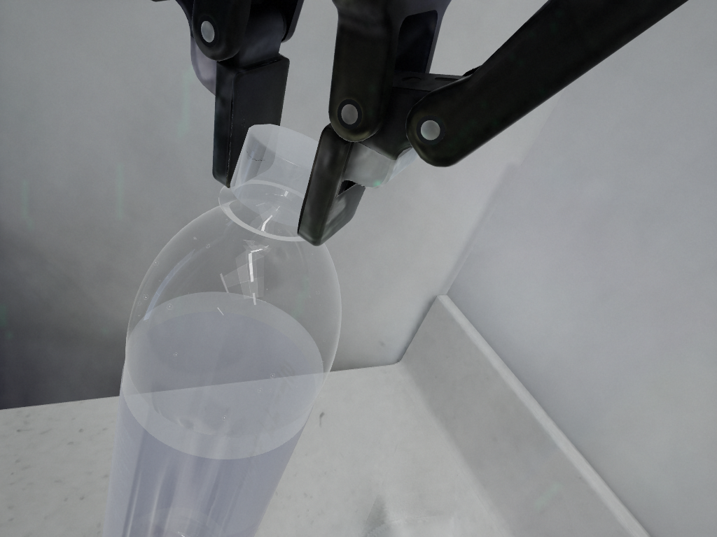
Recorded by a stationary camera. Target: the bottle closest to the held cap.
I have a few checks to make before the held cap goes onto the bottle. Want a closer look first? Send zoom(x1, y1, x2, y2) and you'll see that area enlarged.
zoom(190, 80, 380, 270)
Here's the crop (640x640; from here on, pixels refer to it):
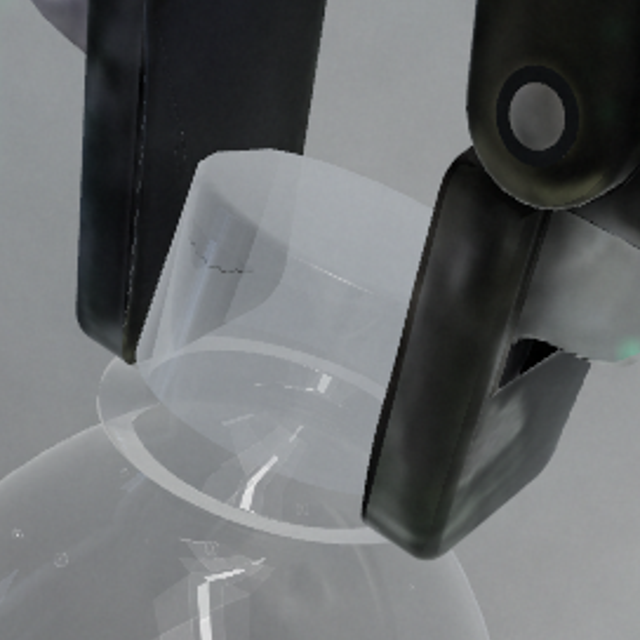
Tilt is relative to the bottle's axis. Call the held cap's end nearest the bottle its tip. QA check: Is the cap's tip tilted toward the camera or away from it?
The tip is tilted 3° toward the camera.
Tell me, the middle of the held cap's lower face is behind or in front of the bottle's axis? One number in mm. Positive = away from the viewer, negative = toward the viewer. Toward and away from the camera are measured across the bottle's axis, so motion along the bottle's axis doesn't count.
0.6
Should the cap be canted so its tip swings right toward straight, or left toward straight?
Right
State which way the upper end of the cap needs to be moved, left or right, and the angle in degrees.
Left, 5 degrees
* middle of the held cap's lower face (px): x=298, y=405
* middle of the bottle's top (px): x=288, y=421
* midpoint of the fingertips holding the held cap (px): x=310, y=414
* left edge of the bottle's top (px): x=104, y=364
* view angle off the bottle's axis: 63°
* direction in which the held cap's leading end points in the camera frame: [-0.42, 0.79, 0.45]
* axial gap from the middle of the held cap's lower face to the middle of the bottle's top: 1.6 mm
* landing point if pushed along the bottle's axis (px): x=294, y=420
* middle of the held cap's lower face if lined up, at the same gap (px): x=293, y=406
